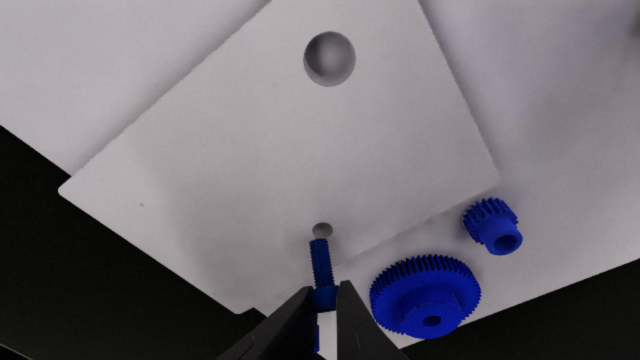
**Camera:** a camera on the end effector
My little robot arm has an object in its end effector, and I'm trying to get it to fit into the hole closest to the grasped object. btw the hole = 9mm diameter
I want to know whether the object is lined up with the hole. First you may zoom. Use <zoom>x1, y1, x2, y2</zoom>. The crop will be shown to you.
<zoom>250, 180, 390, 320</zoom>
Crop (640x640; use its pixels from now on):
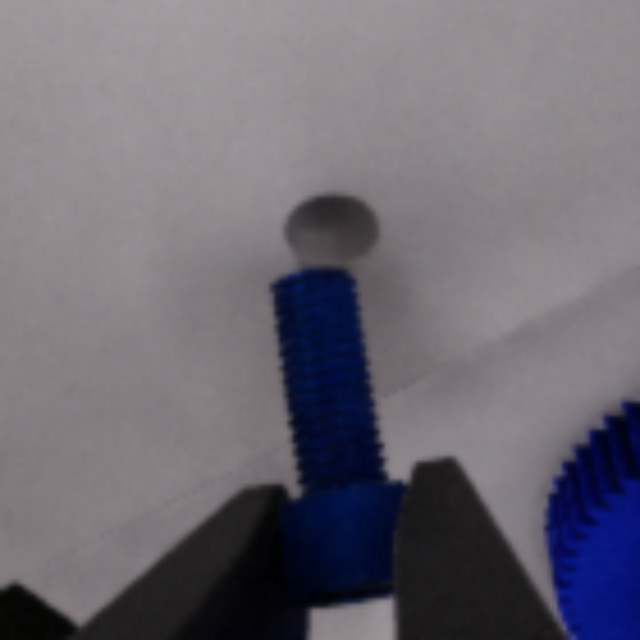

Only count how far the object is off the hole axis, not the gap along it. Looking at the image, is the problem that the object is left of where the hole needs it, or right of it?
It's left of it.

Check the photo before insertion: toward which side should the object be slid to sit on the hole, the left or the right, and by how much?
The right, 2.0 mm

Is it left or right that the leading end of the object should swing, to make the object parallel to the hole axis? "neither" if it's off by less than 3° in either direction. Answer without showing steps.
right

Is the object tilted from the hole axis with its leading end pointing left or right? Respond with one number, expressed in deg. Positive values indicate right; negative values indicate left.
-7

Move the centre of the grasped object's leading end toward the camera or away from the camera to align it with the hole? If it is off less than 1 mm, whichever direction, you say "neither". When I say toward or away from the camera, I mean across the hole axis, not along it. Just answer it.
neither

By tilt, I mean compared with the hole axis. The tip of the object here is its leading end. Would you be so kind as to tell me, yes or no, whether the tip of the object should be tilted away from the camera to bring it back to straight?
Yes

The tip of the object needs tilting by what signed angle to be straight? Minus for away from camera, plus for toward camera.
-27°

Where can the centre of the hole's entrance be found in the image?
[332, 232]

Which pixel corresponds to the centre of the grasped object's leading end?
[313, 281]

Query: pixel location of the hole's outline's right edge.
[378, 230]

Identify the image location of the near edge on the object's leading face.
[314, 267]

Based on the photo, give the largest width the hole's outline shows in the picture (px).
92 px

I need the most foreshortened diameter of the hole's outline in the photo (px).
69 px

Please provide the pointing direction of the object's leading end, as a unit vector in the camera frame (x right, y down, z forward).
[-0.15, -0.86, 0.49]

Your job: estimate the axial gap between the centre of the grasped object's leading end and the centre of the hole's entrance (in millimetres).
6.6 mm

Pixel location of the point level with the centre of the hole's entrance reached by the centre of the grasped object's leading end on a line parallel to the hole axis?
[311, 234]

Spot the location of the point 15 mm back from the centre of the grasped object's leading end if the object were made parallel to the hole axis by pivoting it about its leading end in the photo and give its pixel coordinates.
[316, 404]
